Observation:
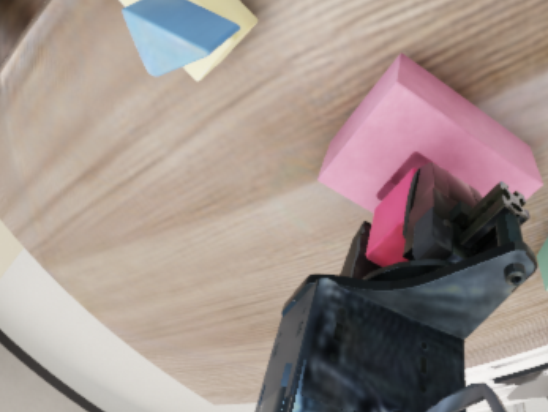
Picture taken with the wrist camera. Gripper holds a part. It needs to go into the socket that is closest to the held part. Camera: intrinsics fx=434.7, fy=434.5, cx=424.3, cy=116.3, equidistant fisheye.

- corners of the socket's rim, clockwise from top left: [415, 150], [474, 188], [429, 229], [372, 196]
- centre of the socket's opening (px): [423, 192]
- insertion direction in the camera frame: [0.00, -0.48, 0.88]
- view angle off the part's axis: 40 degrees
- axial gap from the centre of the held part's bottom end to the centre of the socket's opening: 14 mm
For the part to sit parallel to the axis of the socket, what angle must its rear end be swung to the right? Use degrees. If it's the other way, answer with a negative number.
+1
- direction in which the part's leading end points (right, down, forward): [0.02, -0.47, 0.88]
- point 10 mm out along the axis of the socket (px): [422, 206]
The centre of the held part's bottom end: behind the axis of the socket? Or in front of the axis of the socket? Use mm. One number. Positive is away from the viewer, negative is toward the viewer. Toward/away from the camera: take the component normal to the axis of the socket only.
-3
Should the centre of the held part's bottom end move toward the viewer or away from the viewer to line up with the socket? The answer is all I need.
away
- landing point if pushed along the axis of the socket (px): [421, 186]
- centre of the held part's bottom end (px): [421, 206]
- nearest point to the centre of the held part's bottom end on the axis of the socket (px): [422, 212]
